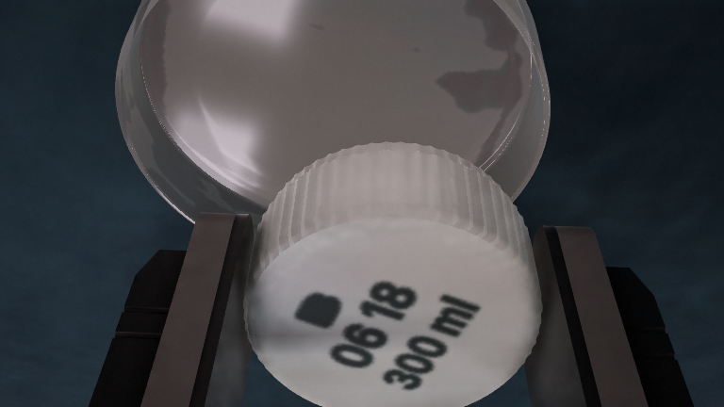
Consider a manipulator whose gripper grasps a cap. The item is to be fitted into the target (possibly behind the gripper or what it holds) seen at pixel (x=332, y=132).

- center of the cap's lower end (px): (391, 247)
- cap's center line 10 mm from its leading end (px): (391, 294)
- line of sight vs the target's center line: 40 degrees
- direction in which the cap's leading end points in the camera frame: [0.03, -0.61, 0.79]
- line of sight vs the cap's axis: 41 degrees
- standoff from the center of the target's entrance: 5 mm
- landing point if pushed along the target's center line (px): (391, 223)
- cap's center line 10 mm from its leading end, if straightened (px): (390, 300)
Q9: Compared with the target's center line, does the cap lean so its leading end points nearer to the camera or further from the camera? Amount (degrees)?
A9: 7 degrees further
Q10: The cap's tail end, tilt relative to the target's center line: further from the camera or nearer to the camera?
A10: nearer
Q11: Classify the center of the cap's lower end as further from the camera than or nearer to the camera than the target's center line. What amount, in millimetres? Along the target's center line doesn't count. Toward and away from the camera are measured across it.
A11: 18 mm further
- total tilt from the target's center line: 7 degrees
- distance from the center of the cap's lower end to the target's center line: 20 mm
